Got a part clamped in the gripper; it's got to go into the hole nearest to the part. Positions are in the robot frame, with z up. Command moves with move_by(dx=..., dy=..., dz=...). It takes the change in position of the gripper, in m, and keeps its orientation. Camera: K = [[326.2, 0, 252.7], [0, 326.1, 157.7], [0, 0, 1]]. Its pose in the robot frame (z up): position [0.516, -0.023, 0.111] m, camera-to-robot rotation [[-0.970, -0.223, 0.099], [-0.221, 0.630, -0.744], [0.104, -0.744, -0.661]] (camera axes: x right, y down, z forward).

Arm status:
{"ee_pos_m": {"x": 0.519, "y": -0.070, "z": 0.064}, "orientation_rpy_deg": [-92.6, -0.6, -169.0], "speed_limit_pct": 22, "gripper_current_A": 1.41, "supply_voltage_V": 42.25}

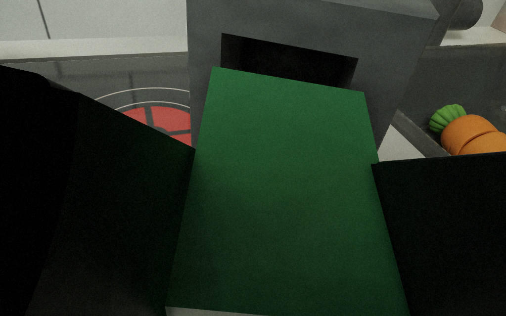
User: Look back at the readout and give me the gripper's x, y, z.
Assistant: {"x": 0.519, "y": -0.070, "z": 0.064}
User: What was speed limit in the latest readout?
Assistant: 22%
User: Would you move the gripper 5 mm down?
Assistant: move_by(dx=0.000, dy=0.000, dz=-0.005)
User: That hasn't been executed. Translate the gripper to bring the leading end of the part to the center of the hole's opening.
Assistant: move_by(dx=0.000, dy=-0.009, dz=0.000)
